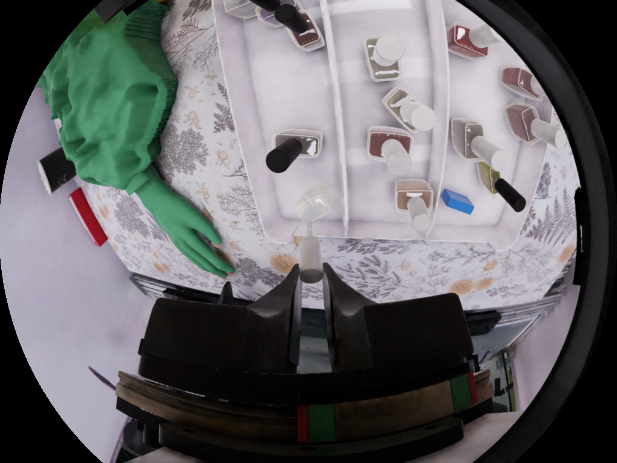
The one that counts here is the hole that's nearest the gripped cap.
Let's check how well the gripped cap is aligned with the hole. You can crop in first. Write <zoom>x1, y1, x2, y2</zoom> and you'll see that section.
<zoom>250, 170, 350, 270</zoom>
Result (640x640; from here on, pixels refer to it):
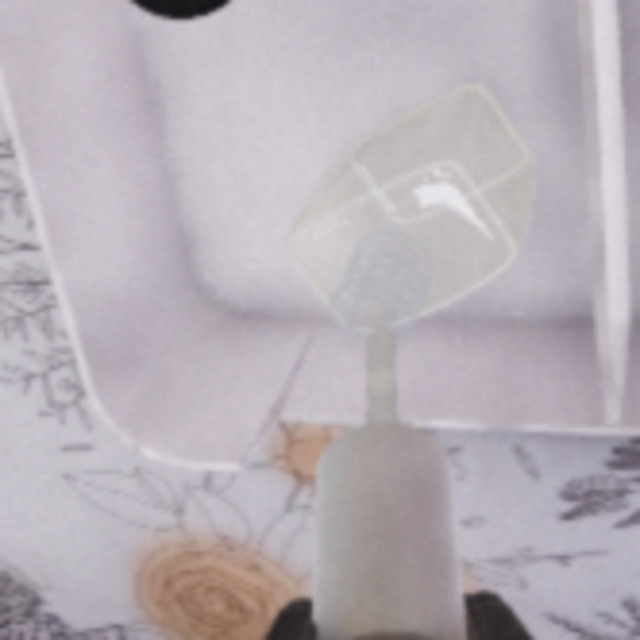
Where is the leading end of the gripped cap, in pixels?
(380, 330)
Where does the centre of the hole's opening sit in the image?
(371, 320)
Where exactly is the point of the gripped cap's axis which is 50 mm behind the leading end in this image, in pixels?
(388, 627)
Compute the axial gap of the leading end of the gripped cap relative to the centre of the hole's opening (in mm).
1.7 mm
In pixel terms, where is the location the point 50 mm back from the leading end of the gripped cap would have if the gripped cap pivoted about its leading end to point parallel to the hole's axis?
(269, 612)
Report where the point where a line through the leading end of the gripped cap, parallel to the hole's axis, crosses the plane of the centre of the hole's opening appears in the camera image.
(382, 323)
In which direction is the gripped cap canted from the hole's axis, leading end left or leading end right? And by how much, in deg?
left, 13°
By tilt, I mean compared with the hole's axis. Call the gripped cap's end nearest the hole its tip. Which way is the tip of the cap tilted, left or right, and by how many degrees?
Left, 13 degrees
